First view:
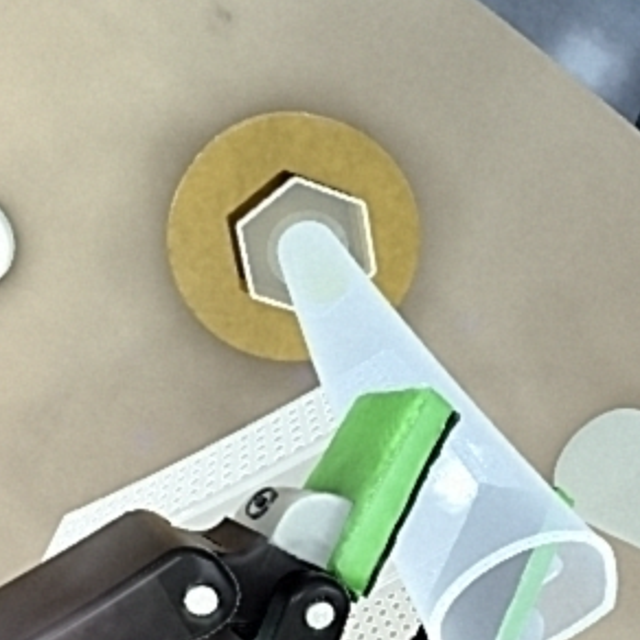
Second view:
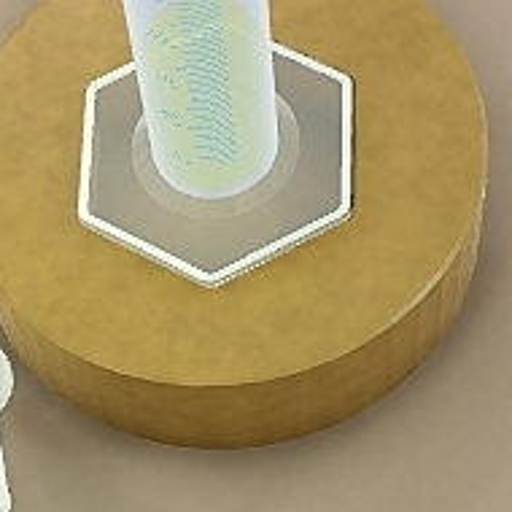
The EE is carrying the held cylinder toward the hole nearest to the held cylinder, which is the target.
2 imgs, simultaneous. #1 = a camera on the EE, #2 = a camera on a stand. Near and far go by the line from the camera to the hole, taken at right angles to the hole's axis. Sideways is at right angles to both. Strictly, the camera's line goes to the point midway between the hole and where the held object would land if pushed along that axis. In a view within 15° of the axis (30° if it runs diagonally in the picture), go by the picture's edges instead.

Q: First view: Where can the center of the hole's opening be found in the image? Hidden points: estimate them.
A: (296, 243)
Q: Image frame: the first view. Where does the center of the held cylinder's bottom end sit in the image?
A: (307, 248)
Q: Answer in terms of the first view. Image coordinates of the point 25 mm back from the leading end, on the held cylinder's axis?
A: (313, 261)
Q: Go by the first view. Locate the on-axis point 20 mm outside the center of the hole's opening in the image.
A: (300, 252)
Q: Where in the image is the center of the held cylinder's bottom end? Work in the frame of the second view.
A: (216, 154)
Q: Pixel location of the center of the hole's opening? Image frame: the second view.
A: (217, 146)
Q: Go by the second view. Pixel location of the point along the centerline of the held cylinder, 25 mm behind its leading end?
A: (208, 97)
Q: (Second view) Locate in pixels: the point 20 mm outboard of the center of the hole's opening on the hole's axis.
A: (212, 101)
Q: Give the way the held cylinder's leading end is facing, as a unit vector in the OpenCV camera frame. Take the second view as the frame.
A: [0.14, 0.36, 0.92]
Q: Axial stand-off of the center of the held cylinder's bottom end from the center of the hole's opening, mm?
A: 4.7 mm
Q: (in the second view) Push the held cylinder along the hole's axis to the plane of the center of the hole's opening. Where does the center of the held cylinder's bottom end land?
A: (217, 164)
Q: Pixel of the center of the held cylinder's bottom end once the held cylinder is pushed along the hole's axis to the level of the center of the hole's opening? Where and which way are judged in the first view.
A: (305, 246)
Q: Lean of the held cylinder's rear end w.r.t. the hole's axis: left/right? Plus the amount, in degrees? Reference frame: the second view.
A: 0°
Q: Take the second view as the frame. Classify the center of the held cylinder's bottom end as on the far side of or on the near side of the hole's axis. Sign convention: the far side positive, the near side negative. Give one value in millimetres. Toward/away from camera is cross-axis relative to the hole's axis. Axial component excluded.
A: -5.4
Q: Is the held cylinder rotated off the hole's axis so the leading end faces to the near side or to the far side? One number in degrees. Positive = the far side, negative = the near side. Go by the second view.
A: 0
